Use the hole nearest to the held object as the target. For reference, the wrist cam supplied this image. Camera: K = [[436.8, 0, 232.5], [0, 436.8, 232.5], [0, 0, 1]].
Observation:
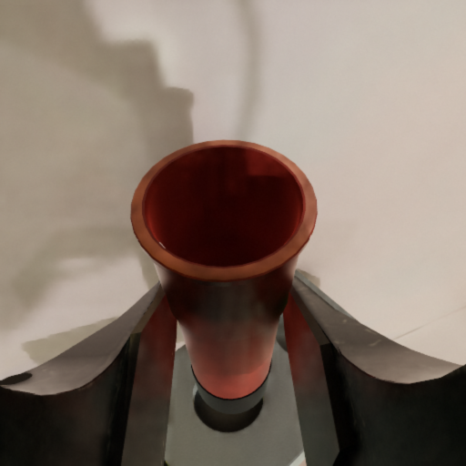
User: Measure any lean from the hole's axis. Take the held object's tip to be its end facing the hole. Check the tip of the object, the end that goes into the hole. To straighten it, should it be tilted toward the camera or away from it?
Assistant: Toward the camera
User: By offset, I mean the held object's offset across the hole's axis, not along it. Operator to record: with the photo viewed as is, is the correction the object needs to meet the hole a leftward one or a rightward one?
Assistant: Leftward
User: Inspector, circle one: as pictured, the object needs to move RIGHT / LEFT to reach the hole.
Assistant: Left
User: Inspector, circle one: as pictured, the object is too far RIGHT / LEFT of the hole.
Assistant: Right
